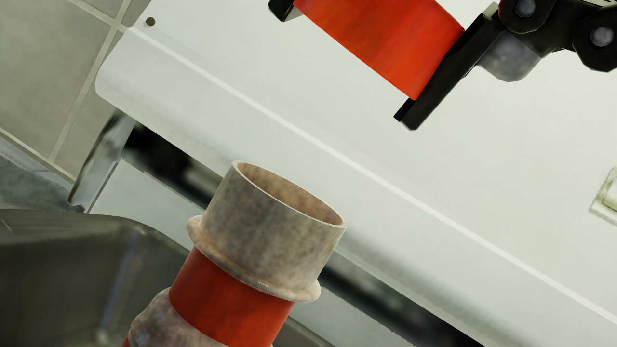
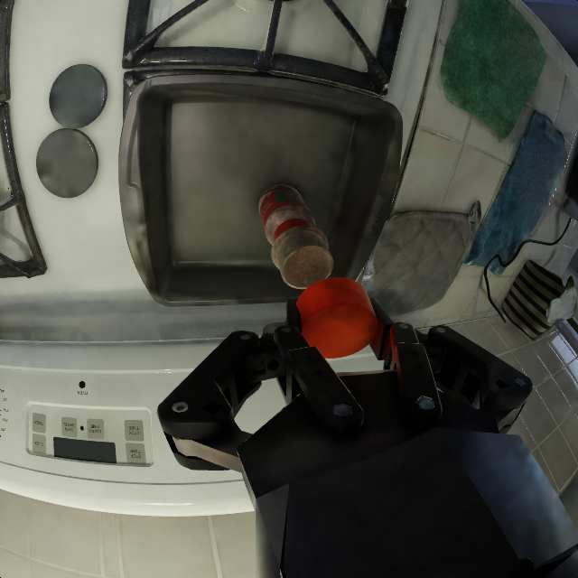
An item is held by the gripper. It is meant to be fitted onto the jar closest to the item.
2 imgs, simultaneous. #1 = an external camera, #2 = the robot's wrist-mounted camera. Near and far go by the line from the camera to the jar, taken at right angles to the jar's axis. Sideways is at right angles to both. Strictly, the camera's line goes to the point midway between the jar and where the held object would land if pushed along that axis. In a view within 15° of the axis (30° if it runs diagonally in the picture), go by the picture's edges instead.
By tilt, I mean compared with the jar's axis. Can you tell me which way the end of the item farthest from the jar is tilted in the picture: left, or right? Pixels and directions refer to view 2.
Left
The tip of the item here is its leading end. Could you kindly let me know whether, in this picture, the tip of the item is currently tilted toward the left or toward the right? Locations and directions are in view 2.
The tip is tilted toward the right.
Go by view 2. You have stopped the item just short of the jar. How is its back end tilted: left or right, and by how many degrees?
Left, 8°
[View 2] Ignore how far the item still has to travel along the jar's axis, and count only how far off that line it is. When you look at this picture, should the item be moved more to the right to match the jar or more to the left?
left
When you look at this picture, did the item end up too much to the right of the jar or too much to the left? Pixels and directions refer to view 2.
right
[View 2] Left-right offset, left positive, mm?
-4 mm
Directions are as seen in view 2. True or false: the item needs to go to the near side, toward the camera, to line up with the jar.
False
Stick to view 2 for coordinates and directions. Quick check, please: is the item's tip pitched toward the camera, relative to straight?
No
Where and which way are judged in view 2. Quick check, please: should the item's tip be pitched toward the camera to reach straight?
Yes
